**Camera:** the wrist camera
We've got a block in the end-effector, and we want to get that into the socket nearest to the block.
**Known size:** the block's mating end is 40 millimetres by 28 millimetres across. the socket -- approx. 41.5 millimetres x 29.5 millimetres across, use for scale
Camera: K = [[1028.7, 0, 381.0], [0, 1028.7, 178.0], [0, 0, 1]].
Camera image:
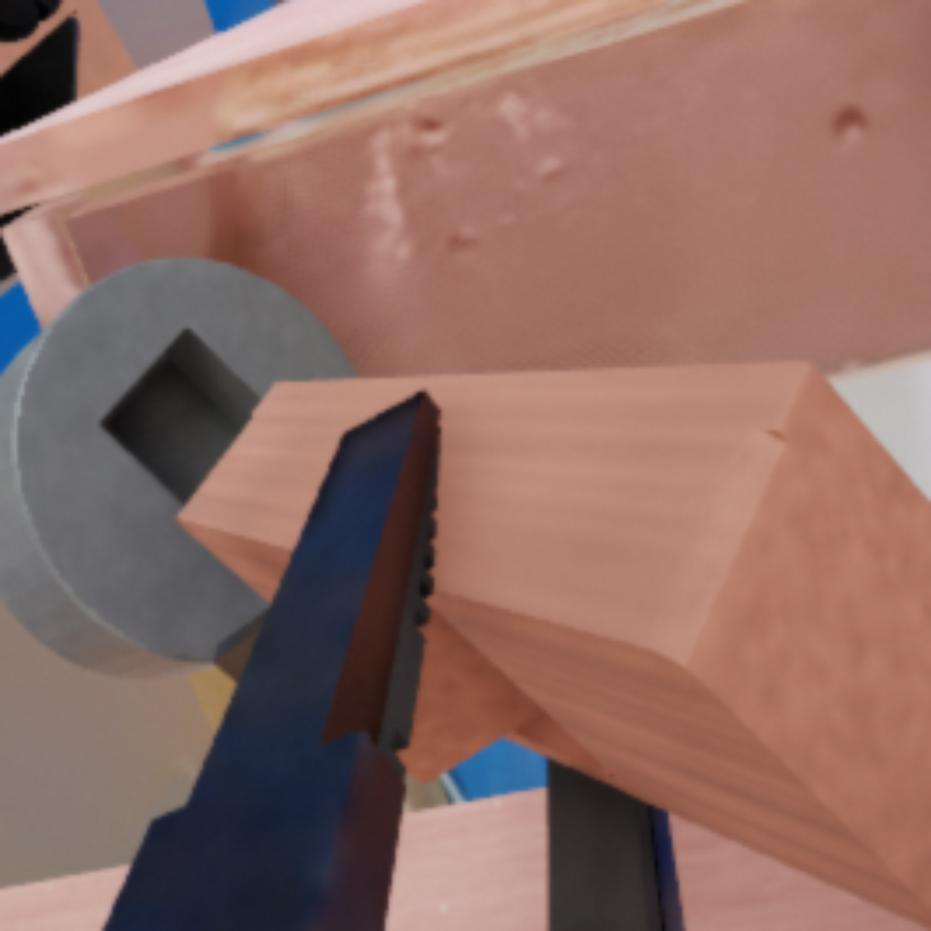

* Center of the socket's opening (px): [216, 442]
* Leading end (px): [306, 520]
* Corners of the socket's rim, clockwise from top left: [186, 326], [321, 458], [249, 567], [98, 423]
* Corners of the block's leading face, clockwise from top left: [275, 380], [426, 524], [339, 663], [170, 516]
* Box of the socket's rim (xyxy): [98, 326, 321, 567]
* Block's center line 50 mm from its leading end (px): [478, 557]
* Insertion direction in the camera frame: [-0.57, 0.45, 0.69]
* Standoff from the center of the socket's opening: 35.8 mm
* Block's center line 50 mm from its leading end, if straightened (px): [494, 442]
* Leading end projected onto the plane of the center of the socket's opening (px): [212, 560]

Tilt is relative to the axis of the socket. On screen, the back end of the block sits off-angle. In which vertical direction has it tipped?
Down

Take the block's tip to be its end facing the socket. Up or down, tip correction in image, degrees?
Down 13.5°

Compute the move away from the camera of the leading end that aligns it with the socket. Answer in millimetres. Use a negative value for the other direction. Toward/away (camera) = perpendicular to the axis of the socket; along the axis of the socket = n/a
+11.4

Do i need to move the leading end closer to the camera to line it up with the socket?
No

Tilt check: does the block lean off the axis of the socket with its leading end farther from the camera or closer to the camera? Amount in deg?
Farther, 11.5°

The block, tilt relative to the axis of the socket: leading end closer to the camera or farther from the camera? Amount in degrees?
Farther, 11.5°

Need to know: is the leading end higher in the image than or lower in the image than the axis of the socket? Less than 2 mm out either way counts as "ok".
Lower

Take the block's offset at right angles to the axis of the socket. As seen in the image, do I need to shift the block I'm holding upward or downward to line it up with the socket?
upward

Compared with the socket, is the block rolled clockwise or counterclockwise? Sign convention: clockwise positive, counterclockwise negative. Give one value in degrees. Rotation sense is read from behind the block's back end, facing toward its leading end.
-4.5

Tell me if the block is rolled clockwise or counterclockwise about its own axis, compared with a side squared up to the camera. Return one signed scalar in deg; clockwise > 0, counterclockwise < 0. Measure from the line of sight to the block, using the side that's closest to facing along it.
+26.2

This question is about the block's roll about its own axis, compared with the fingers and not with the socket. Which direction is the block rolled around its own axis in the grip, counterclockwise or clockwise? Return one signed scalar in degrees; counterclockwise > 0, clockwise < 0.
+9.6
